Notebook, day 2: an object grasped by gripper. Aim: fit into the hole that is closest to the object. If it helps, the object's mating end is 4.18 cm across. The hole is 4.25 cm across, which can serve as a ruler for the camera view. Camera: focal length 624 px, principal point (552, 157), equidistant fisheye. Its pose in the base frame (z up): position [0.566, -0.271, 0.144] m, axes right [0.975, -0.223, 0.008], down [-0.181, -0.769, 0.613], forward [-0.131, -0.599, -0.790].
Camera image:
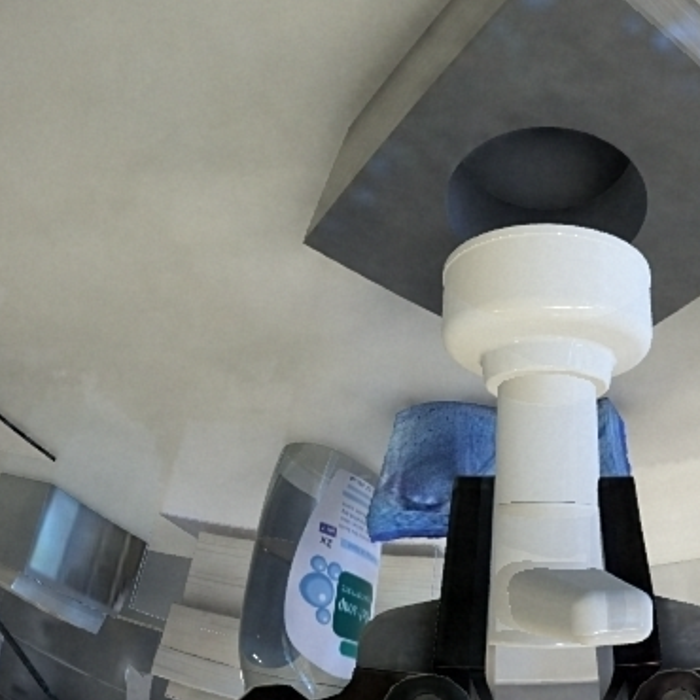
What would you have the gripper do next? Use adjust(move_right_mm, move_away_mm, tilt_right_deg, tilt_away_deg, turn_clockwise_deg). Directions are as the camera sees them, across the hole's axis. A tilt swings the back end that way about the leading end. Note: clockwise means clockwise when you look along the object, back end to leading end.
adjust(0.0, -7.6, 1, -12, 0)
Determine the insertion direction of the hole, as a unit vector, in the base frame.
[0.00, 0.00, -1.00]
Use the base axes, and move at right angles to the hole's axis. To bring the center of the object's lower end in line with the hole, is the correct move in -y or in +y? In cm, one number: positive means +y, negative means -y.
+0.7
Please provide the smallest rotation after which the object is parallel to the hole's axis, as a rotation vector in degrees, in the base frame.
[-12, 3, 0]
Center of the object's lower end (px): (546, 280)
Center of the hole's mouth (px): (546, 210)
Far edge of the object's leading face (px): (547, 322)
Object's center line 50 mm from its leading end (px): (544, 530)
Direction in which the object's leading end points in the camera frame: [0.00, -0.77, 0.64]
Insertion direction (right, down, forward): [-0.01, -0.61, 0.79]
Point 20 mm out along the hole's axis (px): (546, 282)
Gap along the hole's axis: 1.3 cm
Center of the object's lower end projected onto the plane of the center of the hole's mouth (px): (546, 235)
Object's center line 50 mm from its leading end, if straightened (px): (547, 517)
